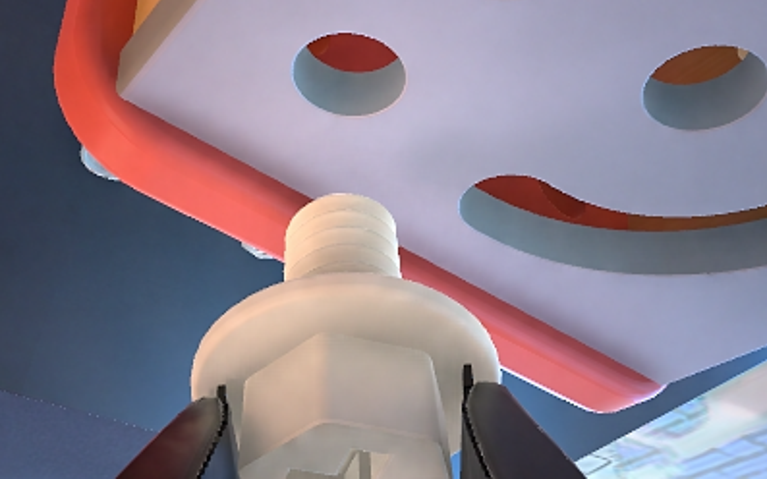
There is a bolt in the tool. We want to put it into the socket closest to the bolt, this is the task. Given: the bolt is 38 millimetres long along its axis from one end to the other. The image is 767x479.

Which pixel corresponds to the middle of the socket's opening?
(348, 77)
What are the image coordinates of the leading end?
(343, 224)
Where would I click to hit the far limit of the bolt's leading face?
(340, 260)
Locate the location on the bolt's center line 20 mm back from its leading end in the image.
(348, 342)
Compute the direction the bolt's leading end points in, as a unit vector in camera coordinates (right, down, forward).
[-0.01, -0.62, 0.79]
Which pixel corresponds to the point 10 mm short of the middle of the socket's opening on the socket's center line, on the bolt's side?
(342, 130)
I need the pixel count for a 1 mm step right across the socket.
7.3
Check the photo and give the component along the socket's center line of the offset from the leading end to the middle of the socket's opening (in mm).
18.7
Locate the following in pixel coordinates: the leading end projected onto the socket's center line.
(336, 182)
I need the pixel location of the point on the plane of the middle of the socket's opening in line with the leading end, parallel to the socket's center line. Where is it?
(354, 120)
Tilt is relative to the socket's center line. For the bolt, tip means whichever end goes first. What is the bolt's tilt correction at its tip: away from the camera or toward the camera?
The tip needs 12° toward the camera.
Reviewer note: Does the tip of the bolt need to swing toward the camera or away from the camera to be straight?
The tip needs to swing 12° toward the camera.
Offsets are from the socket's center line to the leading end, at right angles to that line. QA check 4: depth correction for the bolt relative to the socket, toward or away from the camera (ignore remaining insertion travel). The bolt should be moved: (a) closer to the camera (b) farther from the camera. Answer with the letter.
a
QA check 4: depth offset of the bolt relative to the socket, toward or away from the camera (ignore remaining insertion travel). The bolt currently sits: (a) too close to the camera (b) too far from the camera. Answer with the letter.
b
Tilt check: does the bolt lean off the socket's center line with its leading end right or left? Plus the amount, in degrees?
5 degrees left
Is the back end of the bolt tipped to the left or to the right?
right
